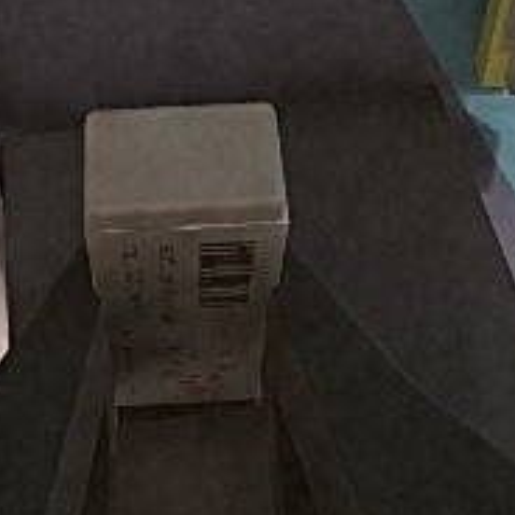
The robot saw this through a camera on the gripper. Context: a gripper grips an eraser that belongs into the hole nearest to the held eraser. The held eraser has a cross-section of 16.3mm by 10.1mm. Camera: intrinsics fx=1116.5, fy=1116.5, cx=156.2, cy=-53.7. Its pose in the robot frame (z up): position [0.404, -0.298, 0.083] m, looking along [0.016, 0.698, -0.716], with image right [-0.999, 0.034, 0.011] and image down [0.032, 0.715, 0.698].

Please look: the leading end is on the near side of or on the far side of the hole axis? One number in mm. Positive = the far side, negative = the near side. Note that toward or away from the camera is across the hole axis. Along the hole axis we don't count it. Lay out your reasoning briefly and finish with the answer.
Leading end at (183, 362), hole at (189, 358)
Gap along the axis ≈ 3.5 mm
Pushed straight in, it lands at (184, 376)
Its miss has a component of 17.1 px to the near side
Scale that way ≈ 8.19 px/mm
Offset = 17.1 / 8.19 = 2.1 mm
Final answer: -2.1
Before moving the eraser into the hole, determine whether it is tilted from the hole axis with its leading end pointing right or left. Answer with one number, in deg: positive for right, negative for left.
-1
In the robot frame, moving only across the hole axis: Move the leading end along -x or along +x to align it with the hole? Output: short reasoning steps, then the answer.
Move right ≈ 0.7 mm, along [-1.00, 0.00, 0.00]
Move to the far side ≈ 2.1 mm, along [0.00, 0.00, -1.00]
x: 0.7 × -1.0 + 2.1 × 0.0 = -0.7 mm
Final answer: -x
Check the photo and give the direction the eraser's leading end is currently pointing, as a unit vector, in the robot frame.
[0.01, 0.99, -0.13]
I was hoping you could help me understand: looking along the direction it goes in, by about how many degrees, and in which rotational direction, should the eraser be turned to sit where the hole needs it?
5° counterclockwise
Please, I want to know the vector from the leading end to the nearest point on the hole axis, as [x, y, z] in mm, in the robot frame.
[-0.7, 0.0, -2.1]
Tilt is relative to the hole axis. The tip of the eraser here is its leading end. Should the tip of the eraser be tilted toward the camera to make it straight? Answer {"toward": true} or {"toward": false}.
{"toward": true}
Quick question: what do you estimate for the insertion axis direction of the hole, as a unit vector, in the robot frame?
[0.00, 1.00, 0.00]
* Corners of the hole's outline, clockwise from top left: (102, 318), (259, 296), (282, 401), (113, 426)
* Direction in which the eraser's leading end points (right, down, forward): [0.02, 0.62, 0.79]
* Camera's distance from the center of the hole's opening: 14.1 cm
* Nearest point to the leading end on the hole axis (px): (189, 345)
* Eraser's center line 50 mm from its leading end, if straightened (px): (173, 92)
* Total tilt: 8 deg
